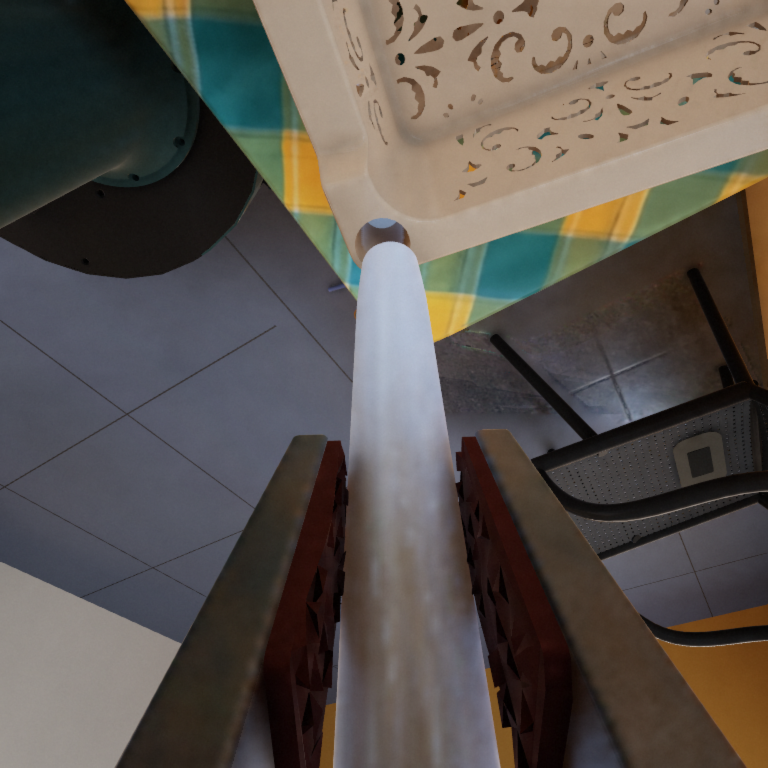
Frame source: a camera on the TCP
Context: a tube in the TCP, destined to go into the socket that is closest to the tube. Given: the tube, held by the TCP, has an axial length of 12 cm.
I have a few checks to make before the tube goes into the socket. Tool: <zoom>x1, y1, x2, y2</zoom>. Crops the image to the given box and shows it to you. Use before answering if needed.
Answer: <zoom>300, 140, 560, 400</zoom>
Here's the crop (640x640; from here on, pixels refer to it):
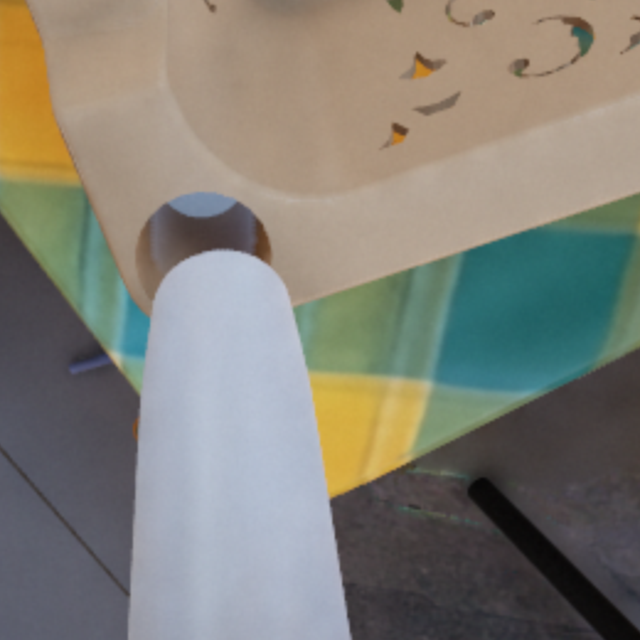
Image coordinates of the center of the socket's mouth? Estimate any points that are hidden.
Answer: (203, 260)
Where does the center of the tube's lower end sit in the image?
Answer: (221, 312)
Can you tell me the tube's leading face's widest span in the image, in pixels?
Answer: 139
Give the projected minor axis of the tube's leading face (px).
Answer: 124
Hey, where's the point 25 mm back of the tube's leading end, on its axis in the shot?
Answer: (228, 448)
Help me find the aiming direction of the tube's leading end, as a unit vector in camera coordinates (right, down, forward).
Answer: [-0.02, -0.69, 0.72]
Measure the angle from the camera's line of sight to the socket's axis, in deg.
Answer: 23
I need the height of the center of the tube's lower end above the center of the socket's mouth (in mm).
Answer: 14.6
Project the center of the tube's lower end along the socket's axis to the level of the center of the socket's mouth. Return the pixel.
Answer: (219, 258)
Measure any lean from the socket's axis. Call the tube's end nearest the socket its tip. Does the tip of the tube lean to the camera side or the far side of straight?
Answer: It leans to the camera side, by 4°.
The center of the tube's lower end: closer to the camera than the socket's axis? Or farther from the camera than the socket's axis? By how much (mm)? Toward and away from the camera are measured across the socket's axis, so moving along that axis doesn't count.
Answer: 0.2 mm closer
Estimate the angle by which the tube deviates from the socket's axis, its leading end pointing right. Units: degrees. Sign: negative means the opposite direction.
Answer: -1
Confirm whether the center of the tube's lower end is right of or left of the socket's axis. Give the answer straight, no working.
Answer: right
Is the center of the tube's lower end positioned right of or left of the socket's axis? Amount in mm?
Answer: 1.9 mm right
